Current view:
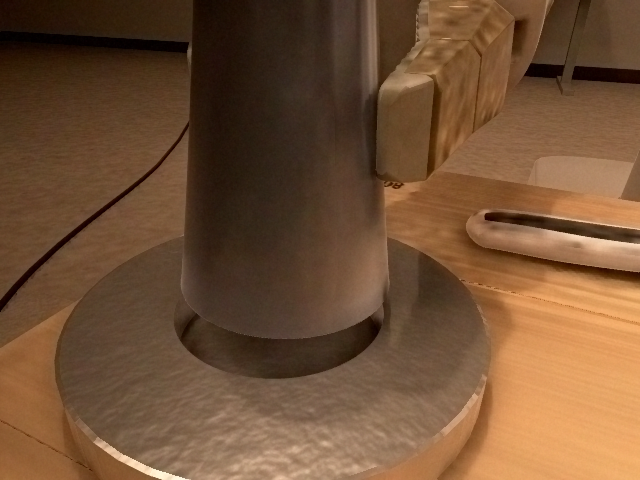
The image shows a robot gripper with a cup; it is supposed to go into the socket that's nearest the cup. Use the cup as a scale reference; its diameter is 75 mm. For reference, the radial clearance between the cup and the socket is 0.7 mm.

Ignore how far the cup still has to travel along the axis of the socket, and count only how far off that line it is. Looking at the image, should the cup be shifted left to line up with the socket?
Yes
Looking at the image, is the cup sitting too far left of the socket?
No
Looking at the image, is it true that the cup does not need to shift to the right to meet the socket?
Yes
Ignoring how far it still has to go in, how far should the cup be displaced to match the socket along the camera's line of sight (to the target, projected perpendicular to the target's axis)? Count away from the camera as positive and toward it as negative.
-3.4 mm
